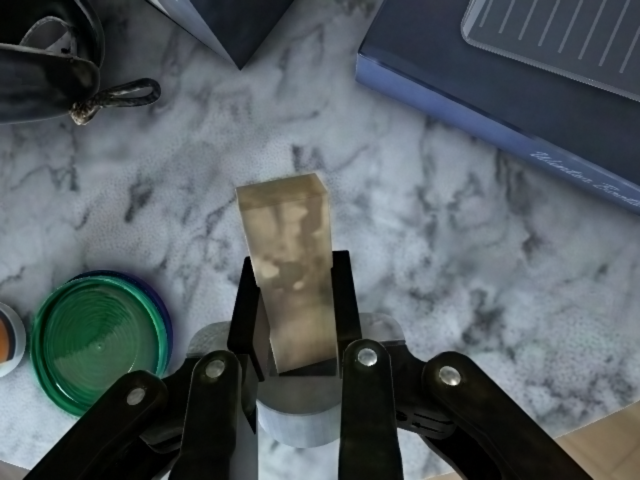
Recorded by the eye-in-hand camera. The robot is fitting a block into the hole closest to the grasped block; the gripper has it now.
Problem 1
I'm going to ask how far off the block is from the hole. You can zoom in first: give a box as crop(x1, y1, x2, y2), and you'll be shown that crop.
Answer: crop(140, 120, 430, 410)
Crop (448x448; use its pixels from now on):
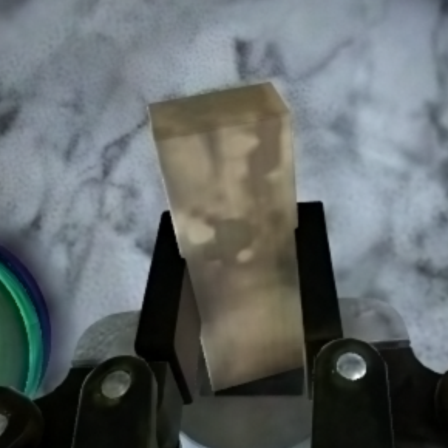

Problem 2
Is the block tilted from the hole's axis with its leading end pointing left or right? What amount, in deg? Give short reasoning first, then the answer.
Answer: Leading end at (254,356)
50 mm back along its center line: (232,212)
If it were straight, that would be at (228,200)
The difference has a component of 2.2 px right
At about 4.59 px/mm, that's 2.2 / 4.59 = 0.5 mm
Its rear end leans asin(0.5 / 50) = 1° that way, so its leading end points left
=> Left, 1°

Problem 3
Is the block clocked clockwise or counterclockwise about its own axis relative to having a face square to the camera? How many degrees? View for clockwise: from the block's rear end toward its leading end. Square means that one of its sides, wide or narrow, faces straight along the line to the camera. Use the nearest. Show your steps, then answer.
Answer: Across its leading end, its midline runs from (208,369) to (299,344)
Square to the camera, that would run from (207,365) to (300,348)
So it's rolled about 6° counterclockwise
=> Counterclockwise, 6°

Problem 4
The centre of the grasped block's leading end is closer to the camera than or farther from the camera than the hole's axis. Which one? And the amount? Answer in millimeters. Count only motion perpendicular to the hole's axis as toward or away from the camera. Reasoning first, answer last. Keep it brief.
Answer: Leading end at (254,356), hole at (253,370)
Gap along the axis ≈ 1.8 mm
Pushed straight in, it lands at (255,361)
Its miss has a component of 8.4 px farther from the camera
Scale that way ≈ 2.93 px/mm
Offset = 8.4 / 2.93 = 2.9 mm
=> Farther, 2.9 mm

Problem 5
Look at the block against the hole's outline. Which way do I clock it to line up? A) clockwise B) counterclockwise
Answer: A

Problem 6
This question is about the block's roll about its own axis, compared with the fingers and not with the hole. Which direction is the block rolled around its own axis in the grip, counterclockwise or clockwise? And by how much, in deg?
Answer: Counterclockwise, 14°

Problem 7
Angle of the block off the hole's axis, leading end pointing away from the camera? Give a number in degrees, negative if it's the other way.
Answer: 5

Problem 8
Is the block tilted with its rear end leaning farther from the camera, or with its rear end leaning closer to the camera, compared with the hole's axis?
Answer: Closer

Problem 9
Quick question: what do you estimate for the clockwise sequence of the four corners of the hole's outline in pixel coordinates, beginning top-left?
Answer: (209,347), (304,346), (303,395), (198,396)

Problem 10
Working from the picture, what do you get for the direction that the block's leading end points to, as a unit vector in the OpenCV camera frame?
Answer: [0.07, 0.81, 0.59]

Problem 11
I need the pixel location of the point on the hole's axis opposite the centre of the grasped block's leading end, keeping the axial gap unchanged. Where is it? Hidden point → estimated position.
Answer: (253,365)

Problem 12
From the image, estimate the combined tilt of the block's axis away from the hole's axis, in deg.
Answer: 5°
